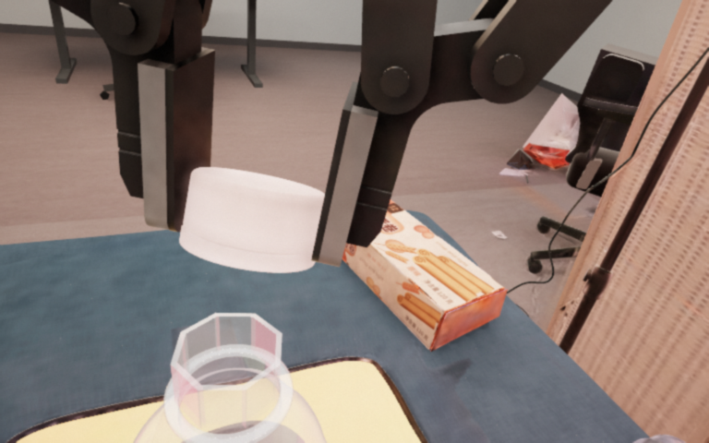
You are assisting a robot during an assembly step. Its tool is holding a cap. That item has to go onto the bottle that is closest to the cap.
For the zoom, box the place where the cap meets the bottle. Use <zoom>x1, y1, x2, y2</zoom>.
<zoom>80, 53, 470, 443</zoom>
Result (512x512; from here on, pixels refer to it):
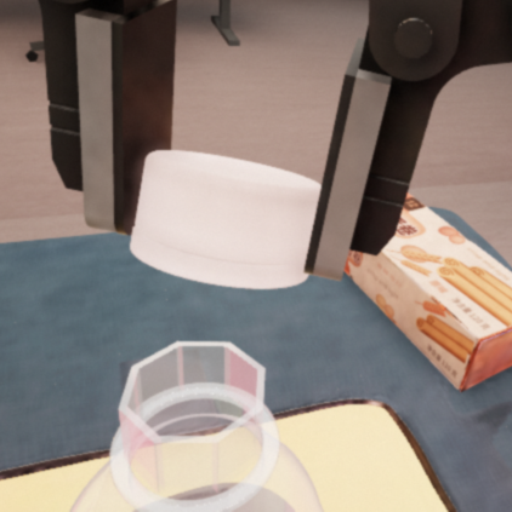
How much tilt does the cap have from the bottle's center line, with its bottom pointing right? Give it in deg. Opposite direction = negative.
-10
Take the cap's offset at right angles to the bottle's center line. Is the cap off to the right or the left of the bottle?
It's off to the right.
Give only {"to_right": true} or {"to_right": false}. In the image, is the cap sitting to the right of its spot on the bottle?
{"to_right": true}
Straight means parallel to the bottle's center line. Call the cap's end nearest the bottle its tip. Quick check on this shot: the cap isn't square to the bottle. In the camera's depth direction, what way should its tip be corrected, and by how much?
Away from the camera, 19°
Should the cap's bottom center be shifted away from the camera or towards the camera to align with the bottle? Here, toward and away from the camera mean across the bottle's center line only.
towards
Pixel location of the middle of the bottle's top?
(195, 387)
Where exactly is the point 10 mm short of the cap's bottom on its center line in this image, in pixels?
(232, 206)
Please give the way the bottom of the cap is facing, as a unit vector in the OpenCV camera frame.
[-0.22, 0.96, 0.16]
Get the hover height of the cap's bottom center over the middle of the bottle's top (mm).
21 mm
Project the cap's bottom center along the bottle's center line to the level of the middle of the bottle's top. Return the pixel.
(221, 344)
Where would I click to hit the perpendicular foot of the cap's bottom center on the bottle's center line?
(193, 297)
